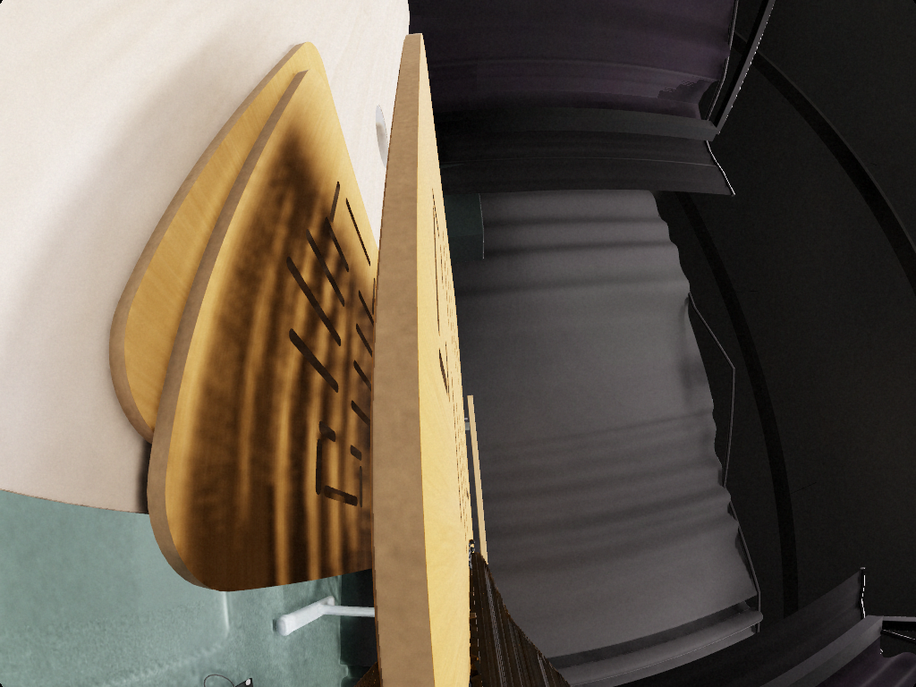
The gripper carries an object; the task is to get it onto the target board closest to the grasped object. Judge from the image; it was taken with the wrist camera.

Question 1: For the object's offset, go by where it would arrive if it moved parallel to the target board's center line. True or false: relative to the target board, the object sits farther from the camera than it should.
False
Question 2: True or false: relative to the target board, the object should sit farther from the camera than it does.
True
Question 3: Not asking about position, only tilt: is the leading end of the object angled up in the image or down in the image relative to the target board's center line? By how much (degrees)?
0 deg
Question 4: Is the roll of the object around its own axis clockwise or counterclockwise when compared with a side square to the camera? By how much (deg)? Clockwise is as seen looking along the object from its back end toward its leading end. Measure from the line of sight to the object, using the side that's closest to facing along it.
clockwise, 24 deg
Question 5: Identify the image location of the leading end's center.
(439, 377)
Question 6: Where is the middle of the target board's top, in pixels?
(347, 348)
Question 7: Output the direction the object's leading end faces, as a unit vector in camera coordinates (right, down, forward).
[-1.00, 0.09, 0.02]
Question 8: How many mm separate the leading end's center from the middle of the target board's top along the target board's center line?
31 mm
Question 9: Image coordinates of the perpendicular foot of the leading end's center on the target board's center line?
(440, 339)
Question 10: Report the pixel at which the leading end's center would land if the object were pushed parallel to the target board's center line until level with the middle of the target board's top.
(334, 386)
